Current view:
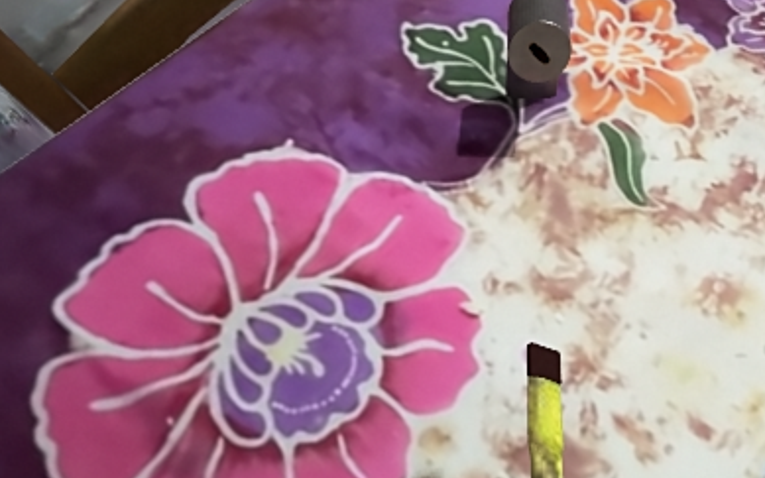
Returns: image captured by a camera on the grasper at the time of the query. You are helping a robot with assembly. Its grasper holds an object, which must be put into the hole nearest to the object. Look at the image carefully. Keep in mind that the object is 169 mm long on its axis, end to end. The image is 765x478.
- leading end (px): (543, 347)
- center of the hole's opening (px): (539, 53)
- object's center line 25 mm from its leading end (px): (545, 440)
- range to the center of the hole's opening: 24.0 cm
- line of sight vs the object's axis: 61°
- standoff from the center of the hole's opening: 138.9 mm
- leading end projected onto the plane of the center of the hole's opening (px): (534, 46)

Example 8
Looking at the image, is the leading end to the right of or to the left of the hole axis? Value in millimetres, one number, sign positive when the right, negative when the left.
-2.0

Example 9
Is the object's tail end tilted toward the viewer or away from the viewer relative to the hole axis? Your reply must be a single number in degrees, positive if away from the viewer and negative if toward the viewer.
0

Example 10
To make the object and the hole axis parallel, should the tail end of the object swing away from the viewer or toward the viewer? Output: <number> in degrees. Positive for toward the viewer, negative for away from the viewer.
0

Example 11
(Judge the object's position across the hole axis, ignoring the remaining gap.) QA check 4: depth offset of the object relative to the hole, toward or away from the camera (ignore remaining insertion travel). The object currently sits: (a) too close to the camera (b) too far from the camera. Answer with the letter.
a
